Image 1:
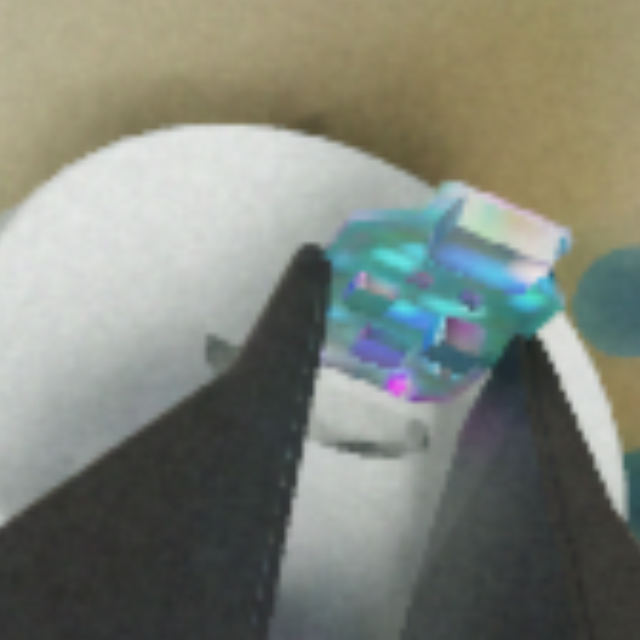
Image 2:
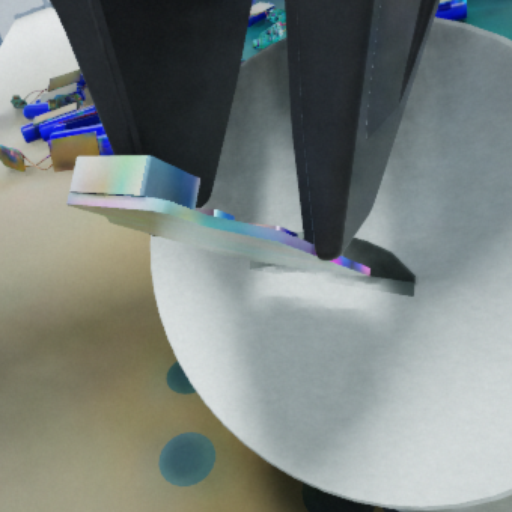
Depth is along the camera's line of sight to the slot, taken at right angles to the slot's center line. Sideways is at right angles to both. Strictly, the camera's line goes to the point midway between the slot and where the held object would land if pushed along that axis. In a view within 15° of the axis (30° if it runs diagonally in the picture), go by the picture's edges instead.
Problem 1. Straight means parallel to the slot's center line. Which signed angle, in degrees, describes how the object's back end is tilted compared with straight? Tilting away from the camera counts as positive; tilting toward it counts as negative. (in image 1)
-11°
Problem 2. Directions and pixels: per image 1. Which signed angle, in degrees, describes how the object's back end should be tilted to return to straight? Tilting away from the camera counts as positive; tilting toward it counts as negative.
+11°
